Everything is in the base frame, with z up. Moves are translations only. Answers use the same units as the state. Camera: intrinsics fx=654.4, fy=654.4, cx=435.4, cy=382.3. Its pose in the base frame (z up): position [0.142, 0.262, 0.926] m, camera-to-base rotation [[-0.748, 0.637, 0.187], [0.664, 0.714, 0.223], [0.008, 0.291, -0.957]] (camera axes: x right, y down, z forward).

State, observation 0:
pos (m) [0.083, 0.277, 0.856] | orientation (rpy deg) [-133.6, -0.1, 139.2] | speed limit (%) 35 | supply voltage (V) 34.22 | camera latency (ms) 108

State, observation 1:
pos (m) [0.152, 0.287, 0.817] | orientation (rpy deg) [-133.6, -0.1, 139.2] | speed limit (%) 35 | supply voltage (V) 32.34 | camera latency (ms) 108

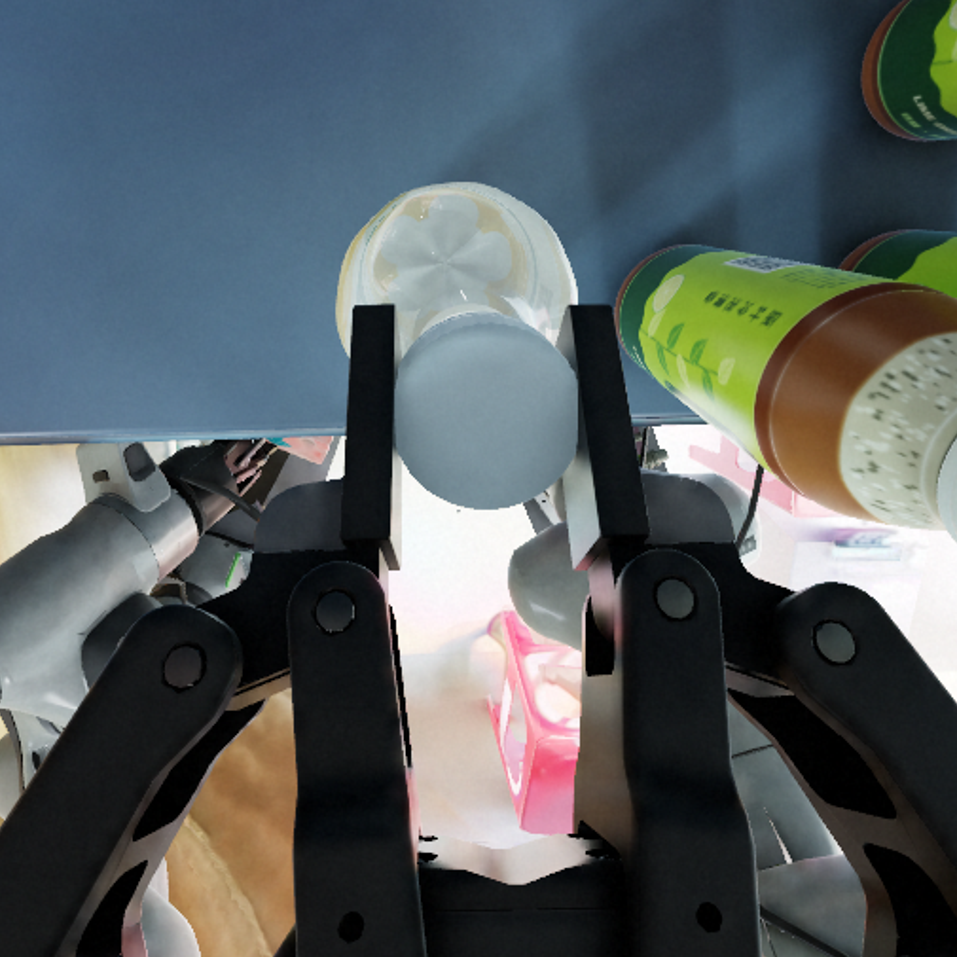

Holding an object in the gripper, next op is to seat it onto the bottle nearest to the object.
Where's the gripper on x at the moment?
0.152 m

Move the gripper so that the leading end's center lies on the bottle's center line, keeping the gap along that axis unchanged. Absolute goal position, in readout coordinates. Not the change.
[0.151, 0.284, 0.817]

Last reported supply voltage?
32.34 V

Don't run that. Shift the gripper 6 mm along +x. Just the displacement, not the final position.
[0.006, 0.000, 0.000]
